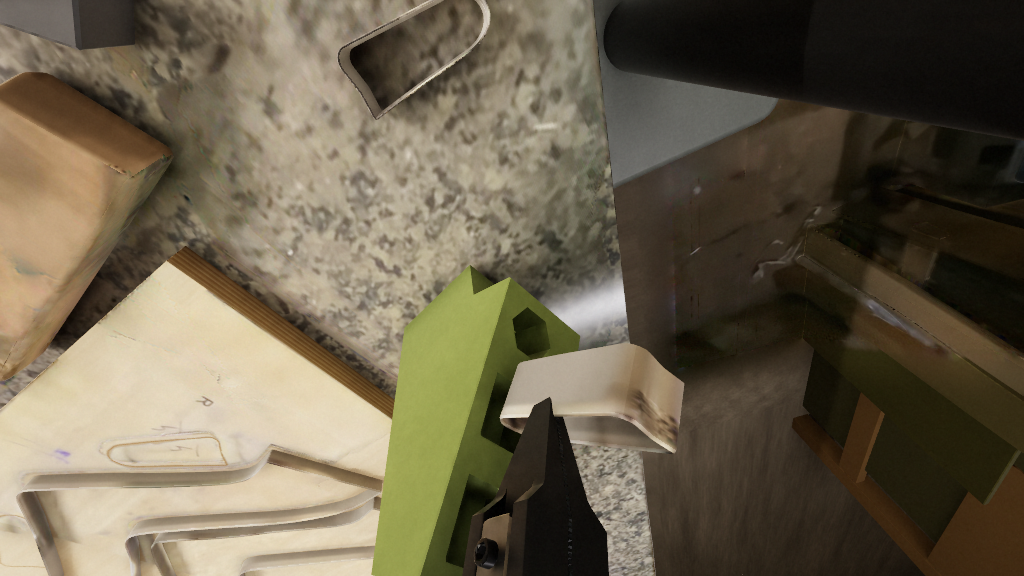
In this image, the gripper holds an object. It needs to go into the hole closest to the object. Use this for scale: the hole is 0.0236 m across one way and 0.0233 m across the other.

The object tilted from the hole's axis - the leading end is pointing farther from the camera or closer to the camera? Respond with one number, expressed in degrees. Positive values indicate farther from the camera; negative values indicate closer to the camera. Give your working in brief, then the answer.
Leading end at (515, 400)
50 mm back along its center line: (637, 398)
If it were straight, that would be at (641, 374)
The difference has a component of 8.7 px closer to the camera
At about 1.82 px/mm, that's 8.7 / 1.82 = 4.8 mm
Its tail end leans asin(4.8 / 50) = 6° that way, so its leading end points farther from the camera
=> 6
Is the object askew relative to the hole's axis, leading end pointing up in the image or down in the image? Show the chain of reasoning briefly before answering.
Leading end at (515, 400)
50 mm back along its center line: (637, 398)
If it were straight, that would be at (641, 374)
The difference has a component of 23.1 px down in the image
At about 3.85 px/mm, that's 23.1 / 3.85 = 6.0 mm
Its tail end leans asin(6.0 / 50) = 7° that way, so its leading end points up in the image
=> up
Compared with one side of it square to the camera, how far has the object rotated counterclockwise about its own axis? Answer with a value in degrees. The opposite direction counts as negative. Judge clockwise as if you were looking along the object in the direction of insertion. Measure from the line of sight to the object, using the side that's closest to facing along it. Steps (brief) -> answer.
Across its leading end, its midline runs from (506, 427) to (524, 375)
Square to the camera, that would run from (516, 430) to (515, 372)
So it's rolled about 25° clockwise
=> -25
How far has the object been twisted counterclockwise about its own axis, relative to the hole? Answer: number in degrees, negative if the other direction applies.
1
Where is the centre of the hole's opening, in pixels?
(512, 416)
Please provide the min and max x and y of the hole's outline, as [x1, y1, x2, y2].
[479, 371, 540, 462]
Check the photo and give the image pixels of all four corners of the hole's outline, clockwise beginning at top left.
(497, 371), (540, 401), (528, 462), (479, 435)
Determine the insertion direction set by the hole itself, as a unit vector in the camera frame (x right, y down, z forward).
[-0.69, 0.32, 0.65]
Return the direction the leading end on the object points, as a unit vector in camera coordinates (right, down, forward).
[-0.64, 0.21, 0.74]
